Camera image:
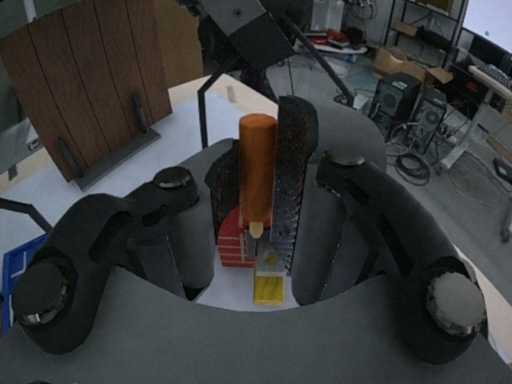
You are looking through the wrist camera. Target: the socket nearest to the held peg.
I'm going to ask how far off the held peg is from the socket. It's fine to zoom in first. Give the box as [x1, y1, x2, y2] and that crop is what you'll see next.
[190, 160, 310, 280]
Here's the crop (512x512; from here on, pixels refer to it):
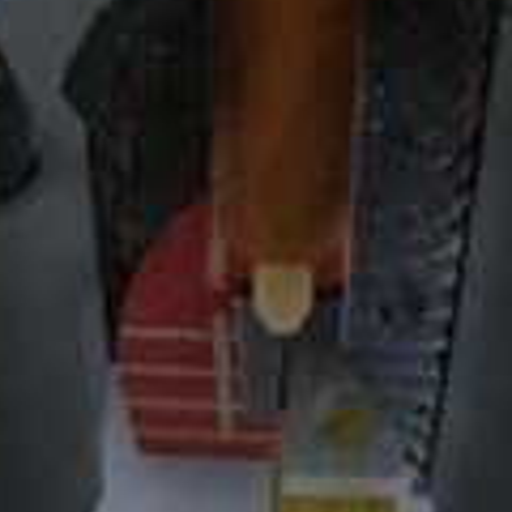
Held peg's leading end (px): [281, 323]
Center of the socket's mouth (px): [345, 417]
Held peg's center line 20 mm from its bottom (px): [284, 192]
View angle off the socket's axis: 25°
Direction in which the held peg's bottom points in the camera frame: [-0.01, 0.78, 0.62]
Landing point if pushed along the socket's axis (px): [279, 426]
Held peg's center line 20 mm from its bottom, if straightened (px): [284, 221]

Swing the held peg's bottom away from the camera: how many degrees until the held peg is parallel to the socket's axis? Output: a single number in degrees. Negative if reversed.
11

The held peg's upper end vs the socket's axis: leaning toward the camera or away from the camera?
Away

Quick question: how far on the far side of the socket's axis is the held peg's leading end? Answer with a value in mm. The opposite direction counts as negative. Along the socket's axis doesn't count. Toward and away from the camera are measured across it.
-2.1

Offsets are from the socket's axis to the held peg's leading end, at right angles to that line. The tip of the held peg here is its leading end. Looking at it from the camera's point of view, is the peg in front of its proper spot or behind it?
front
